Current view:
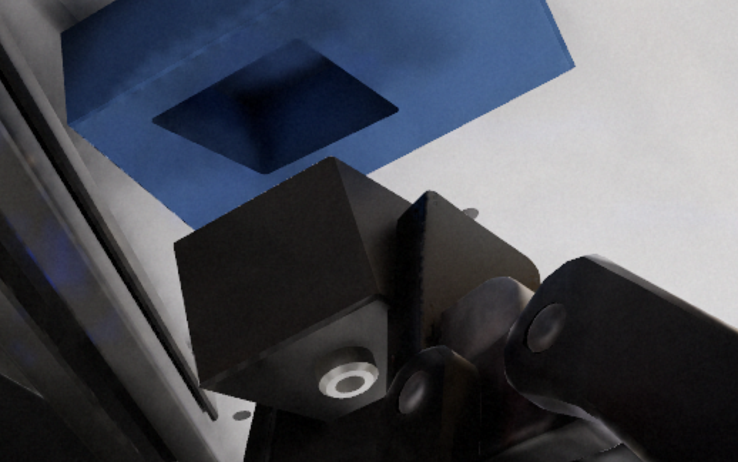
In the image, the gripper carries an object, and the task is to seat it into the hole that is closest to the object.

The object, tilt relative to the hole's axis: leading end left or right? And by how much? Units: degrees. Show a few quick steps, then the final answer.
Leading end at (308, 228)
20 mm back along its center line: (341, 339)
If it were straight, that would be at (337, 342)
The difference has a component of 4.4 px right
At about 7.41 px/mm, that's 4.4 / 7.41 = 0.6 mm
Its tail end leans asin(0.6 / 20) = 2° that way, so its leading end points left
=> 2° left
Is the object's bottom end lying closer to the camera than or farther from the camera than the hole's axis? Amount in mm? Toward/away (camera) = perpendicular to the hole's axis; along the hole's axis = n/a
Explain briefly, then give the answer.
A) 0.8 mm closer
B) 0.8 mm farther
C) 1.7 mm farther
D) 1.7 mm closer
Leading end at (308, 228), hole at (279, 115)
Gap along the axis ≈ 24.6 mm
Pushed straight in, it lands at (279, 111)
Its miss has a component of 3.4 px closer to the camera
Scale that way ≈ 4.41 px/mm
Offset = 3.4 / 4.41 = 0.8 mm
=> A
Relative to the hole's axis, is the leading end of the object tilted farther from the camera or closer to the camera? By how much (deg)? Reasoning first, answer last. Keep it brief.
If it were straight, the object would be seen about 52° from end-on
It's seen about 51° from end-on
Its tail end leans 52 - 51 = 1° closer to the camera, so its leading end points farther from the camera
=> 1° farther
